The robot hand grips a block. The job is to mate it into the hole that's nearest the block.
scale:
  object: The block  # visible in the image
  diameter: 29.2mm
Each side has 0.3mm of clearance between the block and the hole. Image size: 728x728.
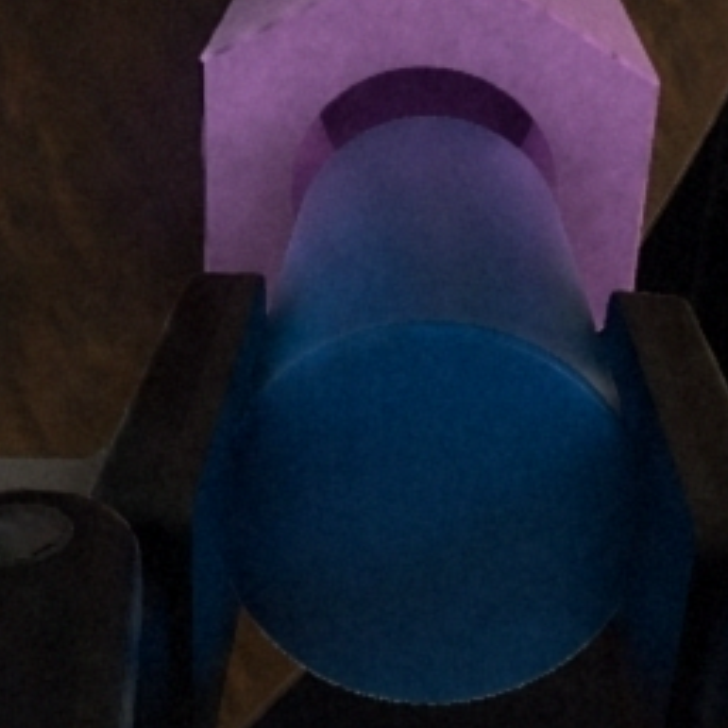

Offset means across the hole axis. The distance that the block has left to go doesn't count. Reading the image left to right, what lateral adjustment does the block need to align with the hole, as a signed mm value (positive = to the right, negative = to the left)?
-0.6 mm

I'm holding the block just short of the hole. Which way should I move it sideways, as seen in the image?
Left.

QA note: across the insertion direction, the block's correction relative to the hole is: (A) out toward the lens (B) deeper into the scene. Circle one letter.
A

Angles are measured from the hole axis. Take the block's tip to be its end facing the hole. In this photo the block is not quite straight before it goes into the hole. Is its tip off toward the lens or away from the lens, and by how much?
Away from the lens, 6°

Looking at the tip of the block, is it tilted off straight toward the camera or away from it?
Away
